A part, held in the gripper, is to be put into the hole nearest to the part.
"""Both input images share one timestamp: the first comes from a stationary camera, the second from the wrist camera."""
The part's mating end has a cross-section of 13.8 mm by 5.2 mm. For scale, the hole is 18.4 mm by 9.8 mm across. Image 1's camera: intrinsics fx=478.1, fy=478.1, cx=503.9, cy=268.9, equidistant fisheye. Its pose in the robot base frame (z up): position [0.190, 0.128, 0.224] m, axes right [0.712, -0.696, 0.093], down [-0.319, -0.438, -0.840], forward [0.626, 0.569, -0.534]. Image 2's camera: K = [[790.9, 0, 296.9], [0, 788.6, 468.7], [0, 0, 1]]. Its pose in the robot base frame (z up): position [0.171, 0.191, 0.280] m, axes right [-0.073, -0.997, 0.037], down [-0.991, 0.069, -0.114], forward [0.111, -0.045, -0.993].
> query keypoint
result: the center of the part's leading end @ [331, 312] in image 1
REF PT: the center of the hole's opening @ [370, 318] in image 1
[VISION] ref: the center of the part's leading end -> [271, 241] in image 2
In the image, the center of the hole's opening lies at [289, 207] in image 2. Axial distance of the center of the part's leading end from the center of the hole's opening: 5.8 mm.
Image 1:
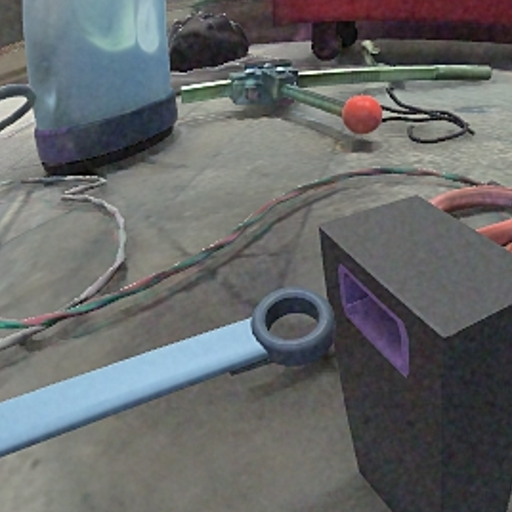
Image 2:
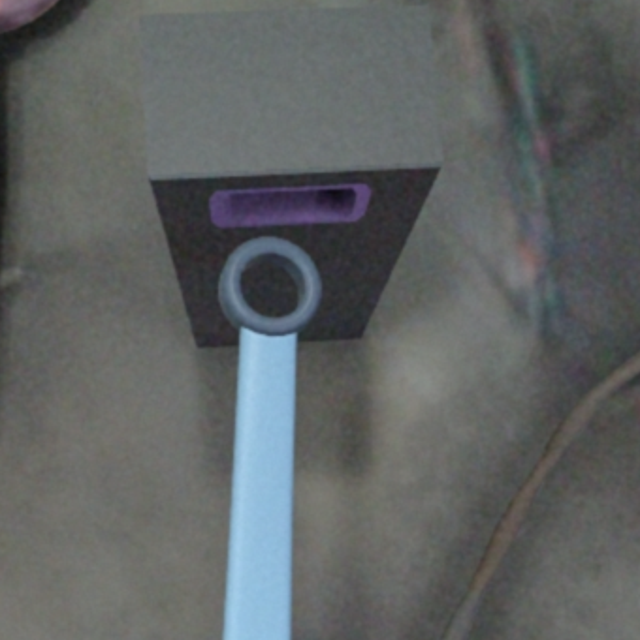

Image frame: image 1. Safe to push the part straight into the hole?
Not yet. Tilt the part's back end 4° toward the bottom of the picture and 5° nearer to the camera, pivoting on its leading end. Turn it 11° anticlockwise, as seen from its back end. Shift the part 3.5 mm toward the bottom of the picture. Then slide it straight in.
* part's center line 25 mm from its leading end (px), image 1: [189, 361]
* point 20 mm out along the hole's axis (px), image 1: [263, 365]
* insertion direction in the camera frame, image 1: [0.71, -0.32, 0.63]
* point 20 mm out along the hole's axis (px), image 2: [300, 344]
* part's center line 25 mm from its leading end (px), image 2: [264, 420]
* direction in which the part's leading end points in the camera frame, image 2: [0.03, -0.99, 0.10]
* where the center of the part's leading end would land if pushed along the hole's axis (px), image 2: [269, 201]
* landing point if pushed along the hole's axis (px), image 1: [361, 300]
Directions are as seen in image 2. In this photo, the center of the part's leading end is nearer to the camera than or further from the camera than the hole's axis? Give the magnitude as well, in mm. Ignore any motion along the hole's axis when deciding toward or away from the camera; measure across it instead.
nearer, 2.2 mm
